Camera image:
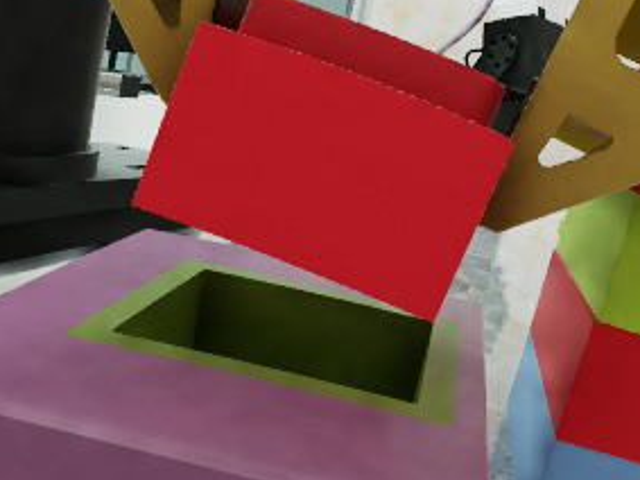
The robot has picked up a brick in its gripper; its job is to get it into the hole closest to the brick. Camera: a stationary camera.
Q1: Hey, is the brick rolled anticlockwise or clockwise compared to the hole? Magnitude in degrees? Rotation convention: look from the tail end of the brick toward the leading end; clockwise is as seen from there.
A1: 3 degrees anticlockwise

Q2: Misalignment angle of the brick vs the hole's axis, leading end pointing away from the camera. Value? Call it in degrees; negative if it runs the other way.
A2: -4

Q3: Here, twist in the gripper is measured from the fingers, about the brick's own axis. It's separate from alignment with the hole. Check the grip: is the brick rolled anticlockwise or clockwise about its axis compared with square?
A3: anticlockwise

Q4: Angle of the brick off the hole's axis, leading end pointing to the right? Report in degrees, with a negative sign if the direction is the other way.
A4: -10

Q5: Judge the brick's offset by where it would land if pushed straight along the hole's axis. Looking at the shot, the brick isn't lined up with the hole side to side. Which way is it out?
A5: Left

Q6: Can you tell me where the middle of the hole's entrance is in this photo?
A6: (292, 323)

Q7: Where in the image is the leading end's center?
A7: (301, 246)

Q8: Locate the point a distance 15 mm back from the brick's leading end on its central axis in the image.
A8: (351, 124)

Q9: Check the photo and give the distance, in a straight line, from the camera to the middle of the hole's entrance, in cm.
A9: 9.7 cm

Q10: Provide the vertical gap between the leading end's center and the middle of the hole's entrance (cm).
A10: 0.93

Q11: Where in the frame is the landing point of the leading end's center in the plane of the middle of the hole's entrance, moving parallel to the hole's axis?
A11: (286, 322)

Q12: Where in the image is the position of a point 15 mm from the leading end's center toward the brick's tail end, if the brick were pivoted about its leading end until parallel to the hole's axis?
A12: (328, 117)
